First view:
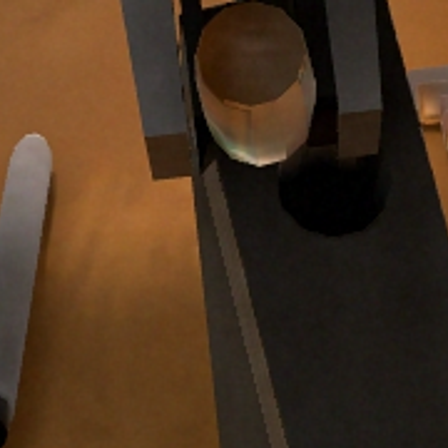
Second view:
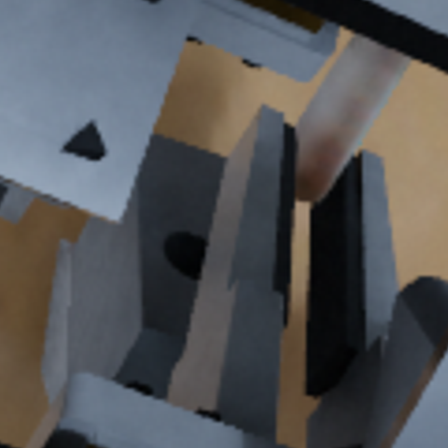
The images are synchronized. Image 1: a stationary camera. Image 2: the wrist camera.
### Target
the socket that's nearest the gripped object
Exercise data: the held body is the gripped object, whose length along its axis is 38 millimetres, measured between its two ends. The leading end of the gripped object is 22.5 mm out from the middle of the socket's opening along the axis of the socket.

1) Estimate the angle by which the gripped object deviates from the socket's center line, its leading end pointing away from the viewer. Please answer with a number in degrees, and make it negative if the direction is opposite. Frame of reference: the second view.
-7

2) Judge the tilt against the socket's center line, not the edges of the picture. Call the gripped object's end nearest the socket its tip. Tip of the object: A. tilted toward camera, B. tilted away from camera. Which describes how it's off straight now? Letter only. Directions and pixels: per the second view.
A

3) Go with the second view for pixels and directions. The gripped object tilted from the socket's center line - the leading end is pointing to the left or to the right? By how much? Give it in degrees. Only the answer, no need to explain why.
left, 1°
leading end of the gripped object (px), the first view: (260, 115)
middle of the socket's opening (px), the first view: (333, 178)
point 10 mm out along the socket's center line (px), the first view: (338, 157)
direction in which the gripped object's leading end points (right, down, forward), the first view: [0.02, 0.01, 1.00]
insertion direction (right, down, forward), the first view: [-0.02, 0.13, 0.99]
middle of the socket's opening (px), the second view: (195, 257)
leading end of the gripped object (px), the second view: (293, 188)
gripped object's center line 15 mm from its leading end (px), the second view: (339, 116)
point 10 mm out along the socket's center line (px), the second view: (218, 216)
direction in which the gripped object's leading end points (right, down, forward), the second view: [-0.51, 0.81, 0.29]
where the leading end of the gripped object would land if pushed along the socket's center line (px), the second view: (236, 281)
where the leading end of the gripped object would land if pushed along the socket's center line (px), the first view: (256, 166)

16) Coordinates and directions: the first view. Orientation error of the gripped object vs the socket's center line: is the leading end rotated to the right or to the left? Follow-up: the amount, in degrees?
right, 2°

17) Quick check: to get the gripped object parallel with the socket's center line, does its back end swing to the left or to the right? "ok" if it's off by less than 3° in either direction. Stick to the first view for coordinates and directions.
ok
